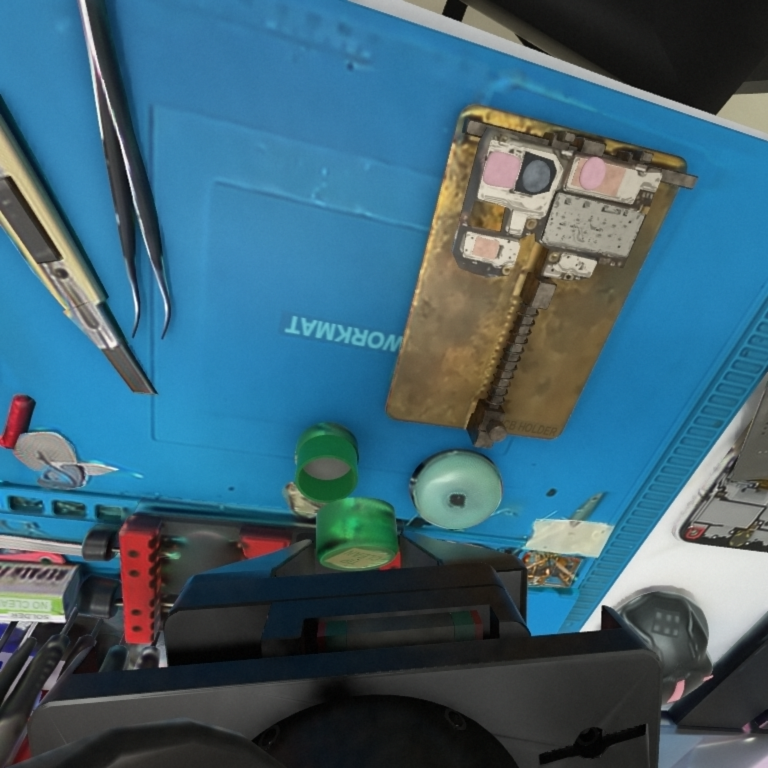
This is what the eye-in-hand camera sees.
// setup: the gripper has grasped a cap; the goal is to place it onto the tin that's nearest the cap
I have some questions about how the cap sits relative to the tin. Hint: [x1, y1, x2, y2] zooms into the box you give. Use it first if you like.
[220, 410, 450, 640]
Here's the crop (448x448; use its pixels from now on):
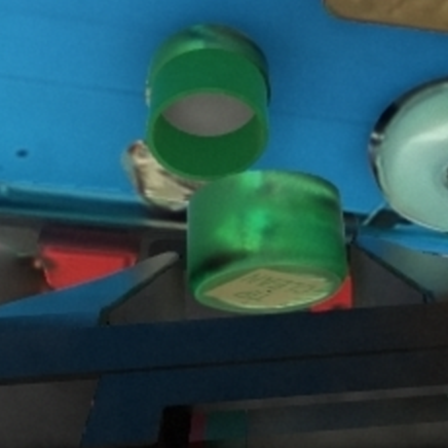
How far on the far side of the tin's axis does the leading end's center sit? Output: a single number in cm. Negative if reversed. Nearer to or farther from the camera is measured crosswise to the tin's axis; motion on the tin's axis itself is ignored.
-0.06
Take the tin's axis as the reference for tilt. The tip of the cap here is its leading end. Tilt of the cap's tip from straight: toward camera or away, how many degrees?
Toward, 21°
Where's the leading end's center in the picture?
(264, 203)
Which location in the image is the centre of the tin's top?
(207, 135)
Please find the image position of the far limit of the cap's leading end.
(263, 233)
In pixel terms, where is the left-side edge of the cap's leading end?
(187, 207)
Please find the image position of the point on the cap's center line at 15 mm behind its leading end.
(268, 280)
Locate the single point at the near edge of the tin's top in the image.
(206, 87)
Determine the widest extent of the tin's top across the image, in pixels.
124 px
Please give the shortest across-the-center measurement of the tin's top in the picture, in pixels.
94 px
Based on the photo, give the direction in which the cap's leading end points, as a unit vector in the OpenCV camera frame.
[-0.08, -0.78, 0.62]
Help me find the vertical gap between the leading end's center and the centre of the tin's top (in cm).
2.09 cm
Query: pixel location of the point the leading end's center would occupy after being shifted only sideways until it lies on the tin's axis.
(206, 208)
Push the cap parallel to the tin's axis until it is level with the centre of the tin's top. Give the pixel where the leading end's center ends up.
(261, 131)
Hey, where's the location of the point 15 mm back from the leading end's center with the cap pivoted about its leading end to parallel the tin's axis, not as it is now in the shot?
(268, 264)
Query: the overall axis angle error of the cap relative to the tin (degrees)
21°
